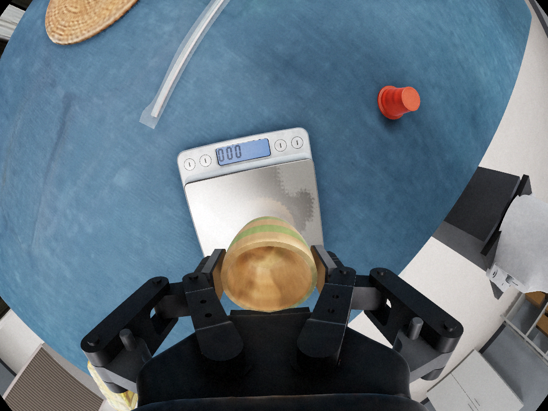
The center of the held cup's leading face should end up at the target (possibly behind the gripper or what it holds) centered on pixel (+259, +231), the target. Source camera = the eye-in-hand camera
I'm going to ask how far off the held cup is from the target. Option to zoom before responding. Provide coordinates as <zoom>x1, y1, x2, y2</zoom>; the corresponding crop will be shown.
<zoom>100, 130, 380, 410</zoom>
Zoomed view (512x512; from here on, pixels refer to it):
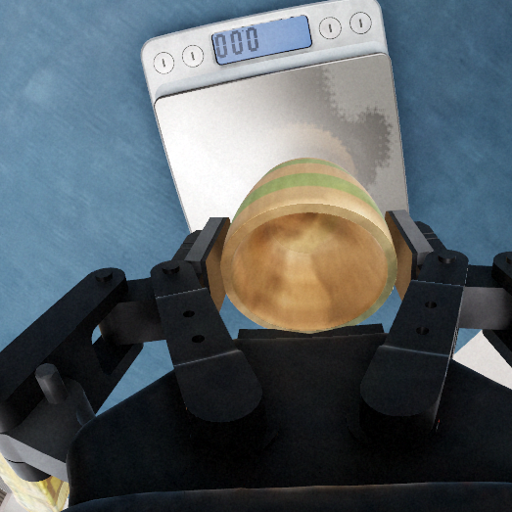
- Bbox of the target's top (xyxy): [150, 50, 413, 293]
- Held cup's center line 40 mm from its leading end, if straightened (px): x=316, y=259
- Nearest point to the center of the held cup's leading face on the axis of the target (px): x=292, y=190
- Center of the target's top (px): x=292, y=184
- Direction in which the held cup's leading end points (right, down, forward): [-0.04, -0.37, 0.93]
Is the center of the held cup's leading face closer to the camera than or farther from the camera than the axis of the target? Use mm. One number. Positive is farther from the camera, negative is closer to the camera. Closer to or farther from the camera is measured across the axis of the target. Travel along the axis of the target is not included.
8.7
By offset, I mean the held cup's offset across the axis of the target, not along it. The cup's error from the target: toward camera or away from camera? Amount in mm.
Away from camera, 8.7 mm.
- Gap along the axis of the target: 6.3 mm
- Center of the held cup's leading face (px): x=307, y=207
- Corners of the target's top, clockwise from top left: x=150, y=98, x=390, y=50, x=413, y=253, x=212, y=293
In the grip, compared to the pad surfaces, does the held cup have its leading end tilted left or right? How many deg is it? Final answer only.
0°
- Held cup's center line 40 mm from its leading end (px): x=309, y=268
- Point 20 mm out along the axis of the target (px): x=294, y=204
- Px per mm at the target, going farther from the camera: 2.2
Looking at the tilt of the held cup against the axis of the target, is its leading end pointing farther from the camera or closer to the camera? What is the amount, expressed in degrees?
Closer, 5°
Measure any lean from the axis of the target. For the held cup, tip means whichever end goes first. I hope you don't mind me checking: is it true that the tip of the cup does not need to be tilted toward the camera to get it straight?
Yes
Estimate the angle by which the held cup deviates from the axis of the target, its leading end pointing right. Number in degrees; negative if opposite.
4
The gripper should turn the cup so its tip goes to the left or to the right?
So the tip goes to the left.
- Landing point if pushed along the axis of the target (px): x=306, y=201
